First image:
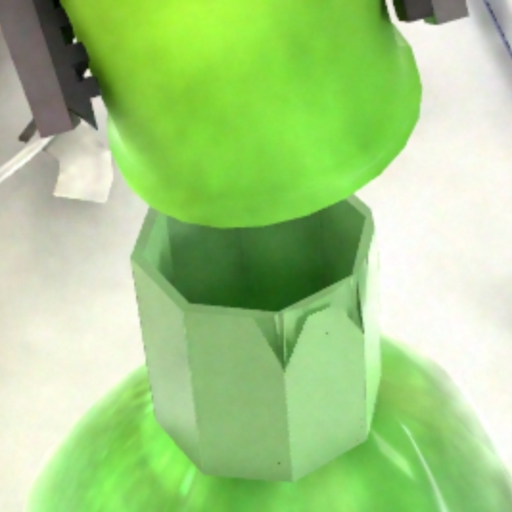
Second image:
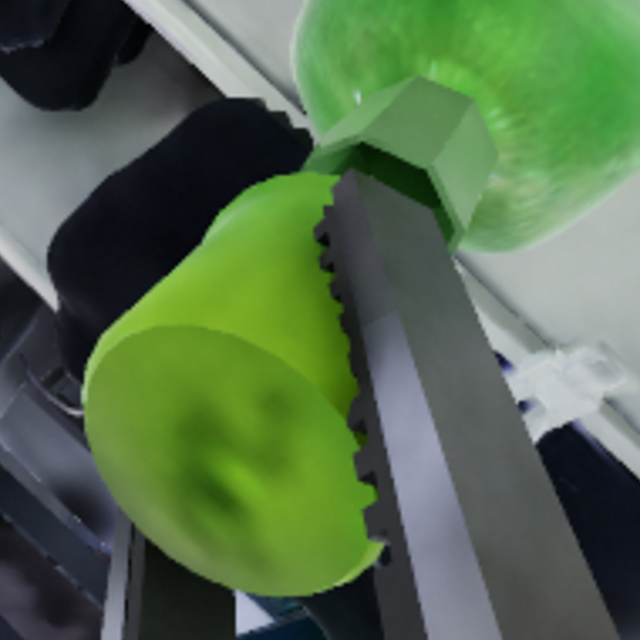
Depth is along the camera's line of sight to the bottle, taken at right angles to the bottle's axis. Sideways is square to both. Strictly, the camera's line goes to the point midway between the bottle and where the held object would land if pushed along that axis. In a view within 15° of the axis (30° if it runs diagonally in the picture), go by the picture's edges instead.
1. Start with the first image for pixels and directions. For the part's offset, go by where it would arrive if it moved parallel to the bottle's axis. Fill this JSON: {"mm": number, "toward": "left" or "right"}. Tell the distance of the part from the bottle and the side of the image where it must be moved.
{"mm": 2.7, "toward": "left"}

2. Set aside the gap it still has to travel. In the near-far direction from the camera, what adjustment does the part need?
Move it nearer the camera.

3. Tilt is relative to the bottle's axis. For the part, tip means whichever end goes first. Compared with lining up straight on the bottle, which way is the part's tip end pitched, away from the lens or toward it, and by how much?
Away from the lens, 4.2°

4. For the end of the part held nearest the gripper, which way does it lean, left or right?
left

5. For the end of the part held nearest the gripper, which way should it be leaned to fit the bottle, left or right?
right
